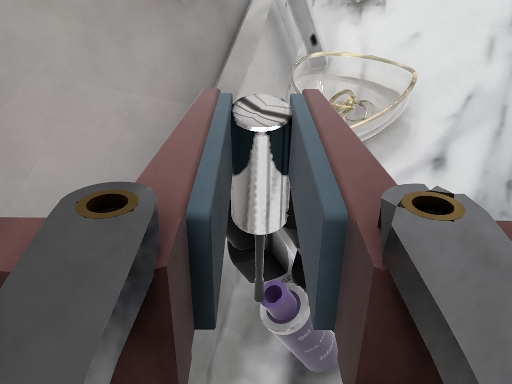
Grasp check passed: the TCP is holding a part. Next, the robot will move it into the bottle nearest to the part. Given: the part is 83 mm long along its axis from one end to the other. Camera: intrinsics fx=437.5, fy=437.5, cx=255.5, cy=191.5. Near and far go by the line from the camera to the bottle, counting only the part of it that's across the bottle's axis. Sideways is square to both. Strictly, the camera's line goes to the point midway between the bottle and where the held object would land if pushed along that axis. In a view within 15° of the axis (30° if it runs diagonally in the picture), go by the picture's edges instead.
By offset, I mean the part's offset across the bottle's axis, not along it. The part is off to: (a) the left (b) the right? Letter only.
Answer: a
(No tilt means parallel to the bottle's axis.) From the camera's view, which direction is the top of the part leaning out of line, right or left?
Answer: Right
